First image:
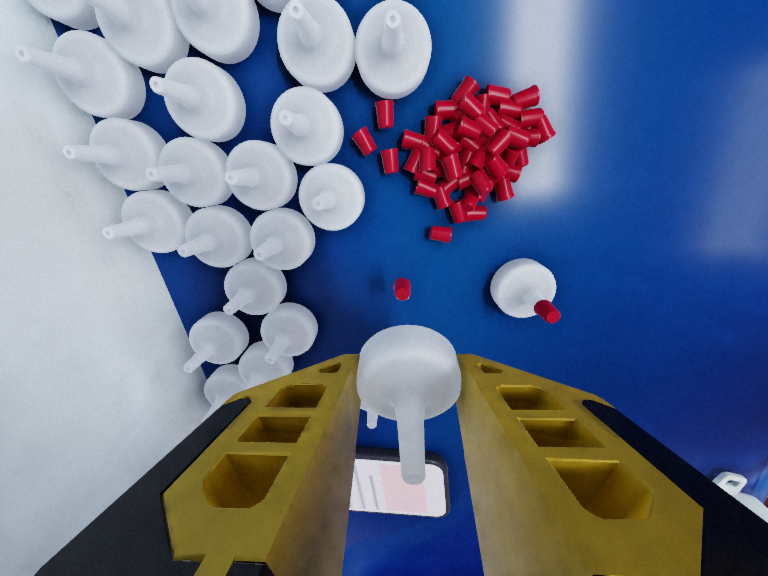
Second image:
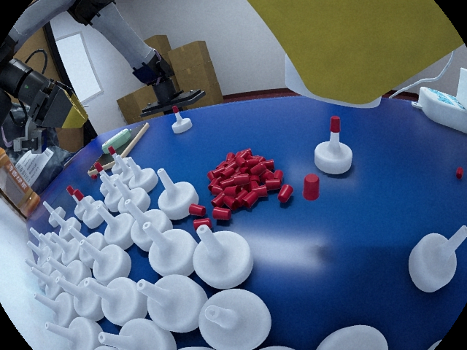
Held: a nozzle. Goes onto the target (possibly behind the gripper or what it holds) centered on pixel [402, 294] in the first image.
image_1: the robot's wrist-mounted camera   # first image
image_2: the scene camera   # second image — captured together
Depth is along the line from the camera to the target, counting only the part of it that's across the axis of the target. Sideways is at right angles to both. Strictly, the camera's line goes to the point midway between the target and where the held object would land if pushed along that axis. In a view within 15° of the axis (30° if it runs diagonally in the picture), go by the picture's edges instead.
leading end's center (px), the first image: [407, 362]
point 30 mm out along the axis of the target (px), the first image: [404, 328]
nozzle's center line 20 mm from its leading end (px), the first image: [410, 416]
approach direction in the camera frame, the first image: [0.03, -0.37, 0.93]
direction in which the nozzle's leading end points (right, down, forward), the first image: [0.03, -0.51, 0.86]
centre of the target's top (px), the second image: [311, 177]
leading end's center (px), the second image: [333, 88]
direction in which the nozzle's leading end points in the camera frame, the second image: [0.10, 0.73, 0.67]
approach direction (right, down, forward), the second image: [0.24, 0.76, 0.61]
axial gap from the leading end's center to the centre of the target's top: 39.1 mm
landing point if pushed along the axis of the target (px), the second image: [329, 178]
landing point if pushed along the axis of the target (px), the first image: [403, 310]
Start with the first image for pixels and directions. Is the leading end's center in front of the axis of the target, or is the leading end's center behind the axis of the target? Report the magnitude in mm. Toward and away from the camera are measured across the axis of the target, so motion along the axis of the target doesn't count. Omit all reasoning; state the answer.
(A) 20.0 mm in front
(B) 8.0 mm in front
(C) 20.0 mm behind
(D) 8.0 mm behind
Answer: D
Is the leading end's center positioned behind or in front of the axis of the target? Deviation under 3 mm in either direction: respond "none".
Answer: behind
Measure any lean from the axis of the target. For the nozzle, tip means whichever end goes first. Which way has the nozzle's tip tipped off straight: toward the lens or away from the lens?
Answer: Toward the lens, by 9°.
